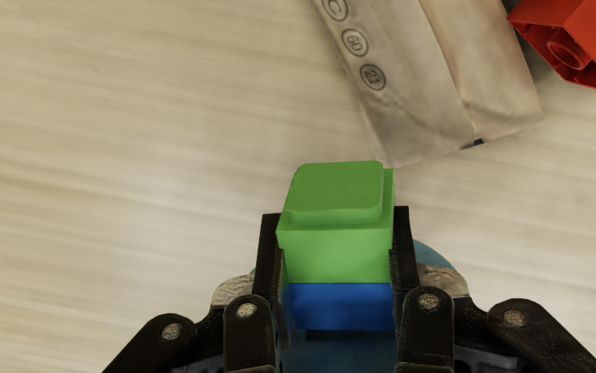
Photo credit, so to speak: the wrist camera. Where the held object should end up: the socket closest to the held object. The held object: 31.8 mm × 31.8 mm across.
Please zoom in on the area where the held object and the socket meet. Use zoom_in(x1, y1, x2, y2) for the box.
zoom_in(230, 93, 510, 373)
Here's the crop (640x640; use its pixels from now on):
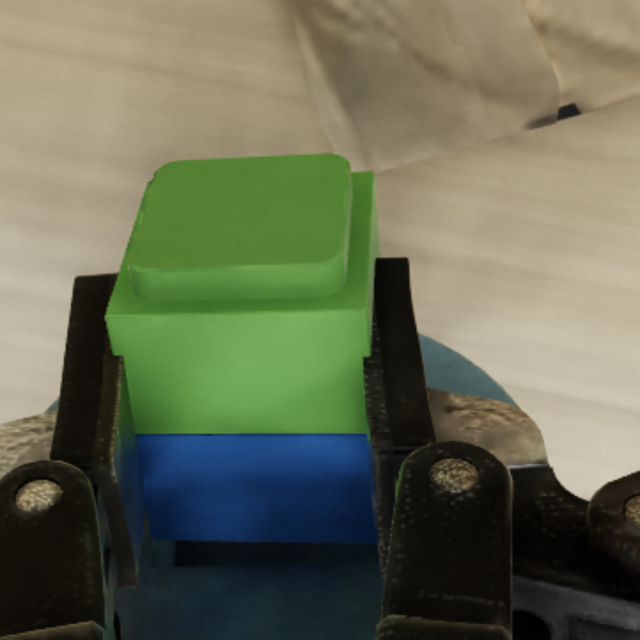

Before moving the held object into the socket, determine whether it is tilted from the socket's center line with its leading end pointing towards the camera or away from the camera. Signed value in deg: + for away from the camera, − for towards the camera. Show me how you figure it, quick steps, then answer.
Leading end at (276, 460)
30 mm back along its center line: (253, 291)
If it were straight, that would be at (257, 296)
The difference has a component of 5.8 px away from the camera
At about 4.67 px/mm, that's 5.8 / 4.67 = 1.2 mm
Its tail end leans asin(1.2 / 30) = 2° that way, so its leading end points towards the camera
Final answer: -2

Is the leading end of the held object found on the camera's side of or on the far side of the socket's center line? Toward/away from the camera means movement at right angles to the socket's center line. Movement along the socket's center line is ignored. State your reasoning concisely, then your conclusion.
Leading end at (276, 460), socket at (267, 477)
Gap along the axis ≈ 4.9 mm
Pushed straight in, it lands at (279, 484)
Its miss has a component of 8.2 px towards the camera
Scale that way ≈ 4.99 px/mm
Offset = 8.2 / 4.99 = 1.6 mm
Final answer: Camera's side

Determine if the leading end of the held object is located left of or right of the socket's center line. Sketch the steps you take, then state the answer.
Leading end at (276, 460), socket at (267, 477)
Gap along the axis ≈ 4.9 mm
Pushed straight in, it lands at (279, 484)
Its miss has a component of 10.9 px right
Scale that way ≈ 6.83 px/mm
Offset = 10.9 / 6.83 = 1.6 mm
Final answer: Right

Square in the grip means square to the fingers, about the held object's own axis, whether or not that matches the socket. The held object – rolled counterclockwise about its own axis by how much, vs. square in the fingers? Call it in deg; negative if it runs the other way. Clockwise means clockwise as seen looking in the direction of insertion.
-6

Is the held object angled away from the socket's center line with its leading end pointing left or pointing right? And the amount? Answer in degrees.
1° right

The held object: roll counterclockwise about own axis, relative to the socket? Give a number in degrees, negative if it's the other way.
-4

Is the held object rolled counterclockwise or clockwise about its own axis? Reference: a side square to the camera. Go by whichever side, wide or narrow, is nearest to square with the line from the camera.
Clockwise
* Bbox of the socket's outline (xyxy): [149, 397, 385, 567]
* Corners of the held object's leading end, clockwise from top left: (184, 389), (390, 387), (386, 544), (150, 541)
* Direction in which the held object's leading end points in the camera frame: [0.15, 0.84, 0.52]
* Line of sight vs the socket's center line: 44°
